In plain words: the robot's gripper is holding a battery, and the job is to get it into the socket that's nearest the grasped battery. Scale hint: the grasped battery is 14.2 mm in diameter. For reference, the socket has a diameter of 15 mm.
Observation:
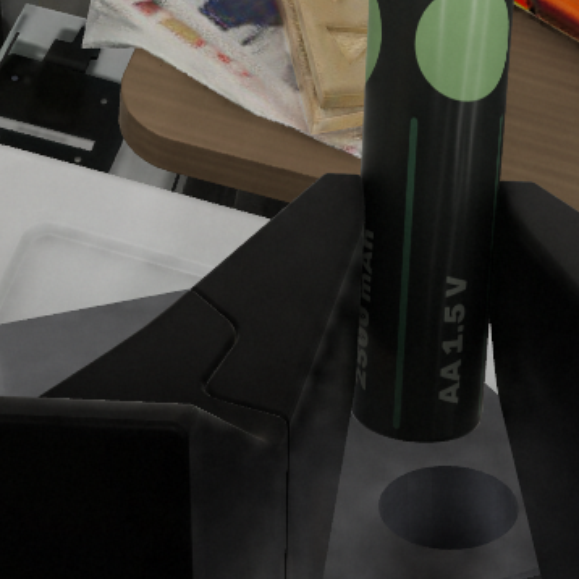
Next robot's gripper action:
Tilt the battery's tail end 5 degrees left and 4 degrees towards the camera, pivoting on its leading end. Move the battery 3.2 mm right and 1.8 mm towards the camera. Then push it straight in.
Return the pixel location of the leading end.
(415, 415)
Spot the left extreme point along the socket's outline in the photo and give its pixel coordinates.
(378, 504)
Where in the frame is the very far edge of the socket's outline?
(445, 465)
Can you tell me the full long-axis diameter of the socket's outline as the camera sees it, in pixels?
140 px
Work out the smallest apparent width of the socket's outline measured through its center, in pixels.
83 px
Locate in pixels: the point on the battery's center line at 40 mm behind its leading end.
(437, 43)
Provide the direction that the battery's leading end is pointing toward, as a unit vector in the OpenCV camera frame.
[-0.04, 0.98, 0.20]
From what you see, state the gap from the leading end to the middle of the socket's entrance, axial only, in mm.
9.8 mm
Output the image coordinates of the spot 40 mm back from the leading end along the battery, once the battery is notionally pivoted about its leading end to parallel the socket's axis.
(402, 47)
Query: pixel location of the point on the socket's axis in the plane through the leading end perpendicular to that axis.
(445, 423)
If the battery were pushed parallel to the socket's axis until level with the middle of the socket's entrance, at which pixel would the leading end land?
(417, 495)
